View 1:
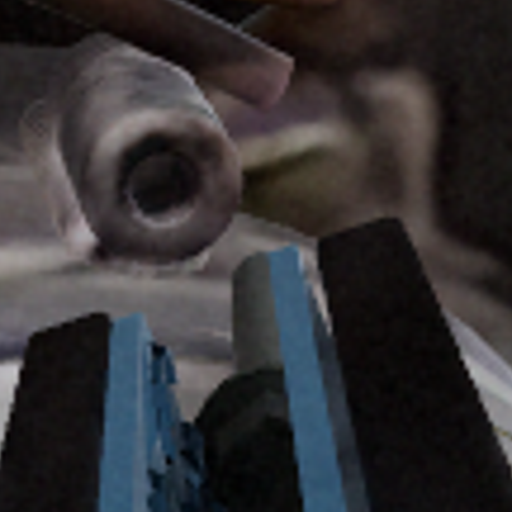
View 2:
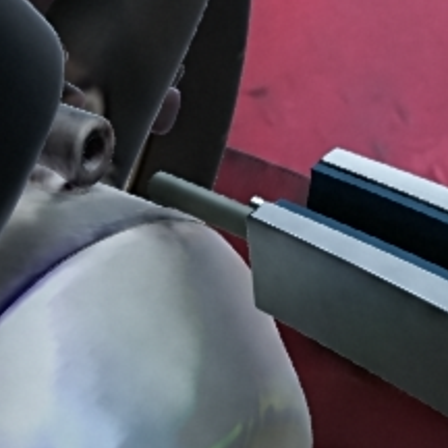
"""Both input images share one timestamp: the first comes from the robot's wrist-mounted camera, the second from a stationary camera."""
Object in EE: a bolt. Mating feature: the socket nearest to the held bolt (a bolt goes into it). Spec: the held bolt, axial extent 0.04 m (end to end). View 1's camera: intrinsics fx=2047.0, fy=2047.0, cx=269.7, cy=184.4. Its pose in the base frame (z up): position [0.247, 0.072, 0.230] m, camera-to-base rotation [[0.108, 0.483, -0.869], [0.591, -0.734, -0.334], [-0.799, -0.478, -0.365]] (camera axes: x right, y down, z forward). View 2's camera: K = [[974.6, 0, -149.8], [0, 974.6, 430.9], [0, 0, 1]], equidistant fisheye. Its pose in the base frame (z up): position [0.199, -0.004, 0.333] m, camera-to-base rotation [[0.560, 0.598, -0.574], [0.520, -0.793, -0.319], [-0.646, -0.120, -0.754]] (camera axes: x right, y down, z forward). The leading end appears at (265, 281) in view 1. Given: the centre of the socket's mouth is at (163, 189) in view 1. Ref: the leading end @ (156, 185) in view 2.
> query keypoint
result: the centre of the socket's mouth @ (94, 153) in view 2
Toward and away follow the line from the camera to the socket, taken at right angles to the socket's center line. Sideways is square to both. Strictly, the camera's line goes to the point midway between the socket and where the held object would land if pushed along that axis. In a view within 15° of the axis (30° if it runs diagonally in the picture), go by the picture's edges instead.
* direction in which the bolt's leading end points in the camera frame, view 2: [-0.49, -0.46, 0.74]
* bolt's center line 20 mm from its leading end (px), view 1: (272, 368)
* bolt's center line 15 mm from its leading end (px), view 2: (212, 208)
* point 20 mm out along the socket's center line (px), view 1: (203, 277)
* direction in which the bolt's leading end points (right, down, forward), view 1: [-0.03, -0.28, 0.96]
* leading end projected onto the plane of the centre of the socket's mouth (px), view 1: (240, 234)
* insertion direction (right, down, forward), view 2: [-0.64, -0.45, 0.62]
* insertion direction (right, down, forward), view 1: [-0.21, -0.35, 0.91]
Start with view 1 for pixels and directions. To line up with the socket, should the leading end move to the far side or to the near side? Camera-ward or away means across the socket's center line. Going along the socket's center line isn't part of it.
near side
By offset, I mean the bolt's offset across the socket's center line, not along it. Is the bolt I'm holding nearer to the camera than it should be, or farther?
It's farther than it should be.
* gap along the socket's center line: 10.9 mm
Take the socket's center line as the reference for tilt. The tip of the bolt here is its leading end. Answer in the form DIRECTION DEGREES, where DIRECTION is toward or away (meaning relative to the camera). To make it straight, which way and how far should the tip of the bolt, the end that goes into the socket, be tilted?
toward 8
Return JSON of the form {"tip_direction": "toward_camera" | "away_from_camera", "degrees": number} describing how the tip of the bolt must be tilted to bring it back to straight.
{"tip_direction": "toward_camera", "degrees": 8}
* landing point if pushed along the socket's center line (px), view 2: (112, 168)
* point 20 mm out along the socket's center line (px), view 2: (178, 185)
